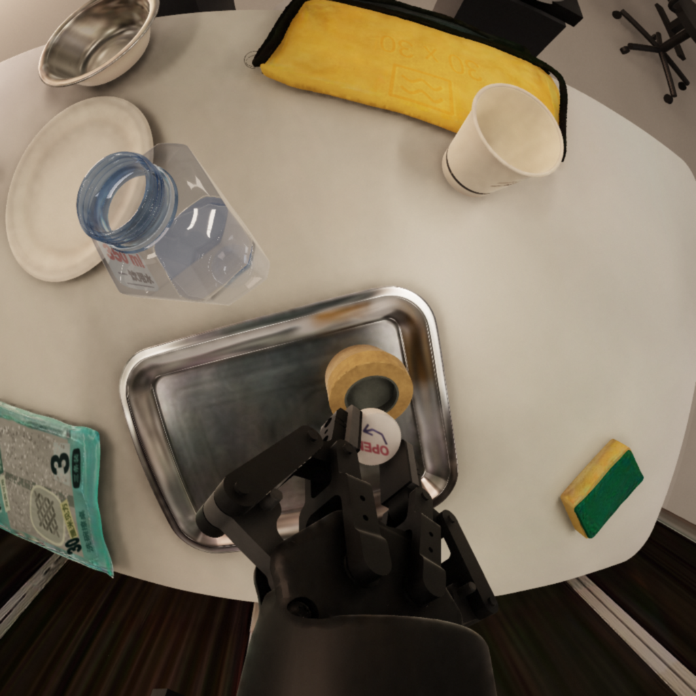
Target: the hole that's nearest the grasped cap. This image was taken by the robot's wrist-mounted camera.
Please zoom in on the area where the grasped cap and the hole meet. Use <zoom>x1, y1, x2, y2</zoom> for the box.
<zoom>270, 320, 420, 470</zoom>
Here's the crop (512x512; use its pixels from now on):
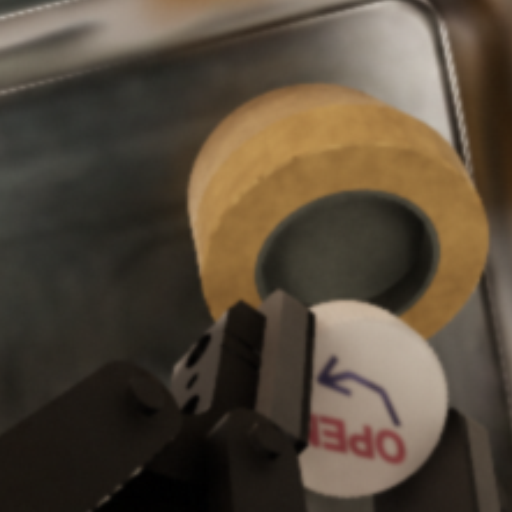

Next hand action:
Swing the grasped cap's rear end 11 degrees left and 26 degrees to the far side, pivoting on its leading end. Shift the grasped cap 8.1 mm right and 3.3 mm to the far side. Then guide it straight in.
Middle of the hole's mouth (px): (348,266)
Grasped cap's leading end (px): (338,391)
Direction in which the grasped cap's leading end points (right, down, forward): [-0.21, -0.05, 0.98]

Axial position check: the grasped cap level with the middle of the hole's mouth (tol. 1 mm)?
No
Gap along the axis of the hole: 34.3 mm
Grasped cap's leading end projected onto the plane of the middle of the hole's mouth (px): (304,266)
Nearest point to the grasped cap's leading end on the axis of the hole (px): (387,389)
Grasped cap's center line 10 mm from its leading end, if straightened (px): (350,432)
